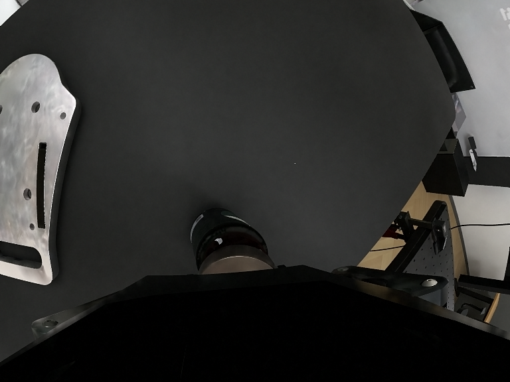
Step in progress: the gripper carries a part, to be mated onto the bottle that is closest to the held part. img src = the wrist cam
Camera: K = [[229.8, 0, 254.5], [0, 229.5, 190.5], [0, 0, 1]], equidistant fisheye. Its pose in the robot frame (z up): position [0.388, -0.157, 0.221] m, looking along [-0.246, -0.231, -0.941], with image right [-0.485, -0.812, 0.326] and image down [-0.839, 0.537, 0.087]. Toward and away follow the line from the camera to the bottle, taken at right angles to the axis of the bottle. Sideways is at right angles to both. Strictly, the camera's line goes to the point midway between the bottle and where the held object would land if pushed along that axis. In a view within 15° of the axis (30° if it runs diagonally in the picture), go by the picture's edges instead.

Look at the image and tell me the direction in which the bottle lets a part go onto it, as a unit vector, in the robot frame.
[0.00, 0.00, -1.00]
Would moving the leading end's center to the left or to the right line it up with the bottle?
Right
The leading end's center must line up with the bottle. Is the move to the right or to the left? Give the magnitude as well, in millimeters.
Right, 6 mm
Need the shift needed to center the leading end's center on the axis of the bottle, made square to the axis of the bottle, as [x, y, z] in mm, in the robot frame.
[-5.3, -5.6, 0.0]
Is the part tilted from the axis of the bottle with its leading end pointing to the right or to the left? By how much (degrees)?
Right, 12°
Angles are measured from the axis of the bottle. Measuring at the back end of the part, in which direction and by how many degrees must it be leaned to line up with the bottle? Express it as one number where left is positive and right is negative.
-12°
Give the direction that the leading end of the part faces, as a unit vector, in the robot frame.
[-0.08, -0.21, -0.98]
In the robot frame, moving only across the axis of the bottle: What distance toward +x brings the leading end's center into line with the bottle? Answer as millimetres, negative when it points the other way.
-5
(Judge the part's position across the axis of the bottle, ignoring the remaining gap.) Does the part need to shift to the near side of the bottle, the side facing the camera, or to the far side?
far
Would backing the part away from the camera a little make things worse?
No
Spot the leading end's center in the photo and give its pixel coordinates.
(238, 281)
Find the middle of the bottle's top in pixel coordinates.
(242, 272)
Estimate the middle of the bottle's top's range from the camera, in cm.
17.5 cm
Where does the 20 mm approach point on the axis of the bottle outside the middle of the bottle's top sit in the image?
(250, 284)
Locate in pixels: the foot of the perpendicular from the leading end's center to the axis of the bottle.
(248, 281)
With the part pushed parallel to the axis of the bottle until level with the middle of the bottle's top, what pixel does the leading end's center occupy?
(232, 271)
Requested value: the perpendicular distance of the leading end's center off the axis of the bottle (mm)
8 mm
